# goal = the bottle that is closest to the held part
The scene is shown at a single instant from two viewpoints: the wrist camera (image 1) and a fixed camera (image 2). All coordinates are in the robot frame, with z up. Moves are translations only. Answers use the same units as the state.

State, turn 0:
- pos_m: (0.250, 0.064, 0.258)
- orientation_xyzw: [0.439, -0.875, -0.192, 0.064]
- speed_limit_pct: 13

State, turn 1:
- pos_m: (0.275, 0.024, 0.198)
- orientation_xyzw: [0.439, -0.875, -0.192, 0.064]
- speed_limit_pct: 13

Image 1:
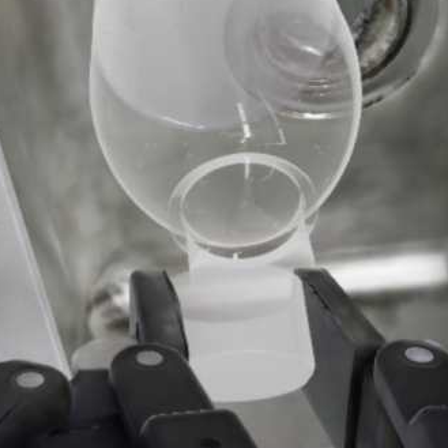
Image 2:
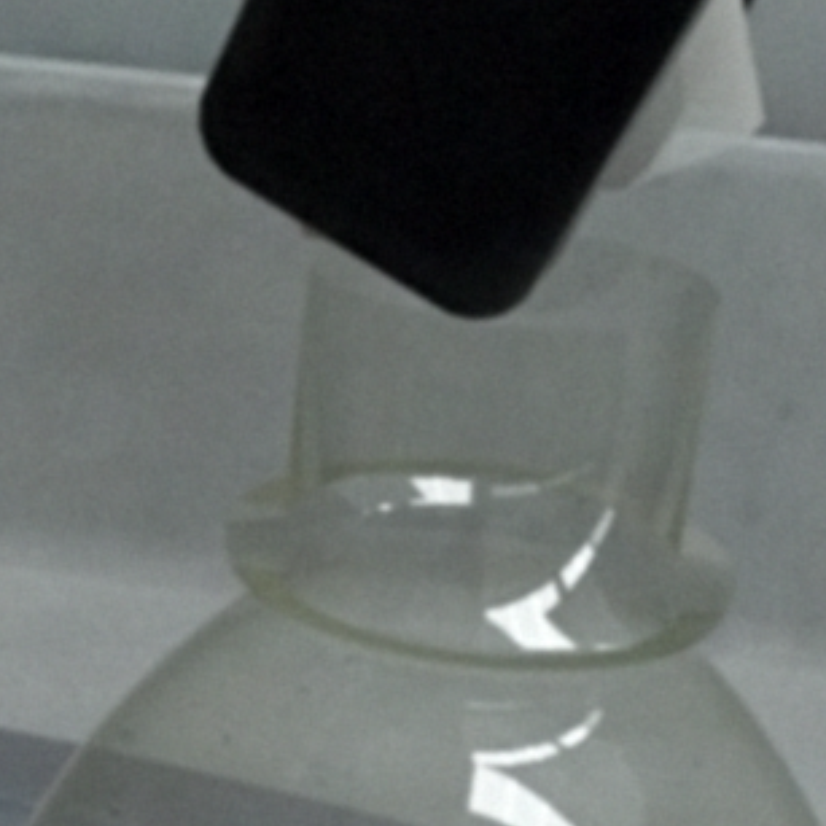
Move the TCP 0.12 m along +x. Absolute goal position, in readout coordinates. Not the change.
(0.395, 0.024, 0.198)
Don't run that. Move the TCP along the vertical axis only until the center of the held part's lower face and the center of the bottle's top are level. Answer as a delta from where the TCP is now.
(0.000, 0.000, -0.023)
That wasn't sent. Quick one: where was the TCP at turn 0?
(0.250, 0.064, 0.258)
